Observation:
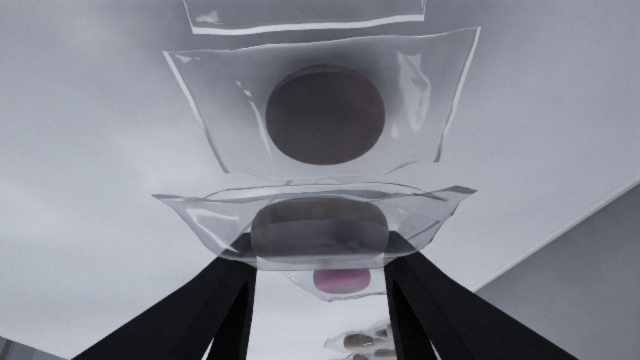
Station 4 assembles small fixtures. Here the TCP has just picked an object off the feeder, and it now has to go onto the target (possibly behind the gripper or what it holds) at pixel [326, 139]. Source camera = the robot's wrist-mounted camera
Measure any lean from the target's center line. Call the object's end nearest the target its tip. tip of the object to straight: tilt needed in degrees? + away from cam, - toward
+16°
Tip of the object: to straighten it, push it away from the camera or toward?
Away
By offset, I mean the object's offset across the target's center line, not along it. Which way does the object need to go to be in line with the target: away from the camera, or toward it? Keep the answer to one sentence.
It needs to go toward the camera.
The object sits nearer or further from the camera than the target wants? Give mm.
Further, 5.7 mm.
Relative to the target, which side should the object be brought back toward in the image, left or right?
Right
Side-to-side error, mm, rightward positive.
-3.3 mm
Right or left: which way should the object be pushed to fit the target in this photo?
It should be pushed to the right.
